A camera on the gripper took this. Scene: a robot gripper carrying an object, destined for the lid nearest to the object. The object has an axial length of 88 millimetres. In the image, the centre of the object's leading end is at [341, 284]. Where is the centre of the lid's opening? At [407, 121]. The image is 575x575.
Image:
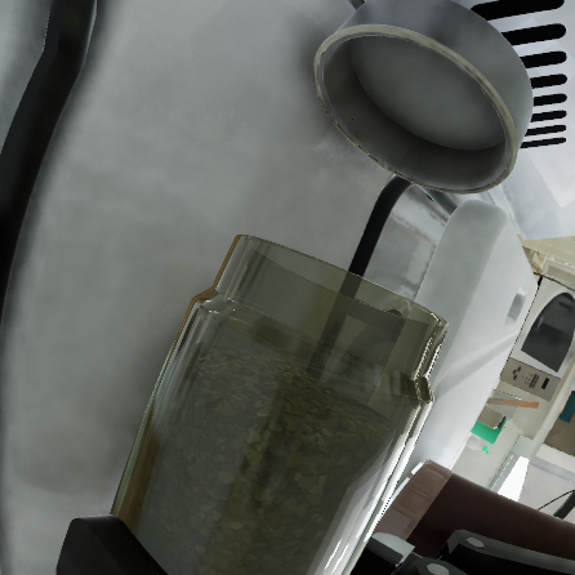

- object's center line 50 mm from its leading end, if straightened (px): [195, 510]
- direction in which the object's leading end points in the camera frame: [0.38, -0.88, 0.29]
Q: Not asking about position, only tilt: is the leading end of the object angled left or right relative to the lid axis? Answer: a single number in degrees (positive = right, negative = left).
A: -9
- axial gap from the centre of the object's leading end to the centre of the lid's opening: 0.034 m
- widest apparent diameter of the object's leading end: 231 px
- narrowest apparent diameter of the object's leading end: 24 px
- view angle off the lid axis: 56°
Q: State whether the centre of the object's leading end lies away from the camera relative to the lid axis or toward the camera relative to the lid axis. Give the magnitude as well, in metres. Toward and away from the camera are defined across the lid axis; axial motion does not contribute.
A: away, 0.003 m
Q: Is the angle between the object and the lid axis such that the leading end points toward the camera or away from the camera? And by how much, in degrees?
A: toward, 4°
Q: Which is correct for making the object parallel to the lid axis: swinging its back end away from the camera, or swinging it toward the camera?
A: toward
